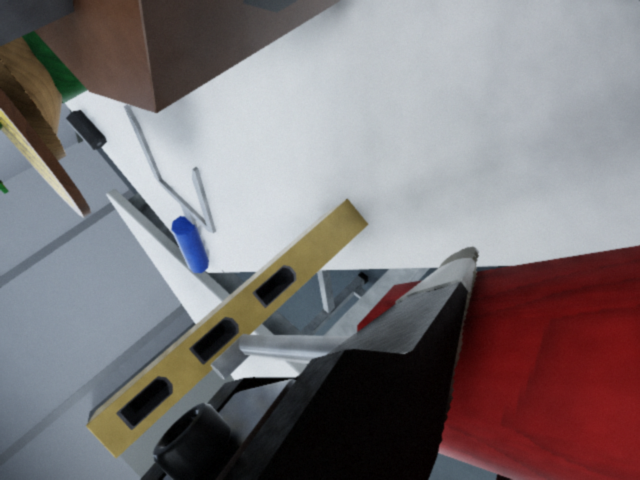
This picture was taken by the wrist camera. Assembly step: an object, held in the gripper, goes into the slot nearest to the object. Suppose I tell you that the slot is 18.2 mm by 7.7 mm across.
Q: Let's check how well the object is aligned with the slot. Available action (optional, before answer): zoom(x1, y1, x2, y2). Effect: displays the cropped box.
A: zoom(160, 280, 310, 430)
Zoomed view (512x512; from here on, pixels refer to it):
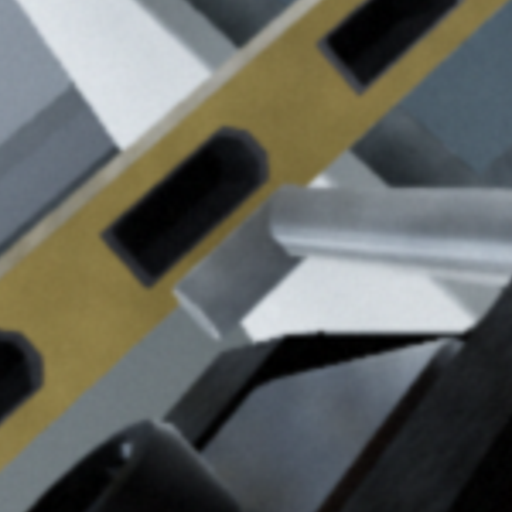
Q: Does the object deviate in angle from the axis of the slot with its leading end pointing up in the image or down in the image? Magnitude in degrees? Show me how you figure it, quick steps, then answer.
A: Leading end at (249, 254)
50 mm back along its center line: (414, 281)
If it were straight, that would be at (357, 285)
The difference has a component of 2.4 px up in the image
At about 13.22 px/mm, that's 2.4 / 13.22 = 0.2 mm
Its rear end leans asin(0.2 / 50) = 0° that way
=> 0 degrees
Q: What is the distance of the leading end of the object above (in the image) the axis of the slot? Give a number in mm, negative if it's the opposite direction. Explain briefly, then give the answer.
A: Leading end at (249, 254), slot at (191, 201)
Gap along the axis ≈ 20.4 mm
Pushed straight in, it lands at (221, 245)
Its miss has a component of 45.0 px down in the image
Scale that way ≈ 8.59 px/mm
Offset = 45.0 / 8.59 = 5.2 mm
=> -5.2
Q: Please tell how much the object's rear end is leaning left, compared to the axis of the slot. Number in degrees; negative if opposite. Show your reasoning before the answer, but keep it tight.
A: Leading end at (249, 254)
50 mm back along its center line: (414, 281)
If it were straight, that would be at (357, 285)
The difference has a component of 57.7 px right
At about 12.46 px/mm, that's 57.7 / 12.46 = 4.6 mm
Its rear end leans asin(4.6 / 50) = 5° that way, so its leading end points left
=> -5
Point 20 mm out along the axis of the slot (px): (216, 204)
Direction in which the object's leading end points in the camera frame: [-0.43, 0.18, 0.88]
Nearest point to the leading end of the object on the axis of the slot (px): (217, 204)
